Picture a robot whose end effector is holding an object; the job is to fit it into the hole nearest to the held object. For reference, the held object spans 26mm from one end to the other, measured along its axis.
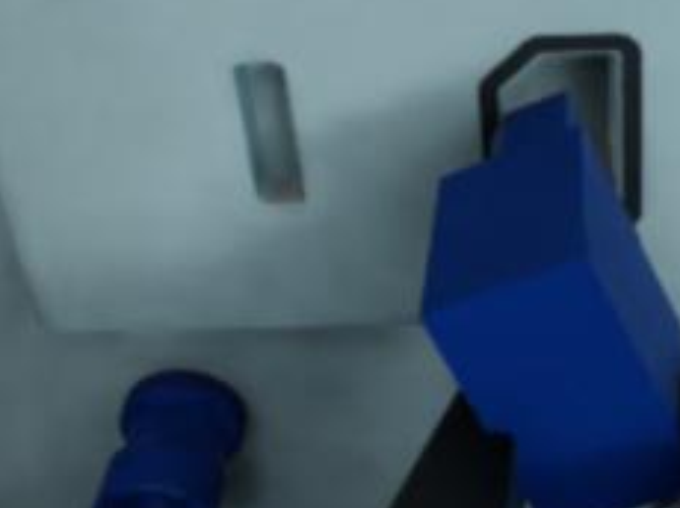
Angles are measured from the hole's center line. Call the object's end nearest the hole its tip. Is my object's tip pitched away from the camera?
Yes.
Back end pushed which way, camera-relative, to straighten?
Away from the camera.
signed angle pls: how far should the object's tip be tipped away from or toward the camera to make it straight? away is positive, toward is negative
-8°
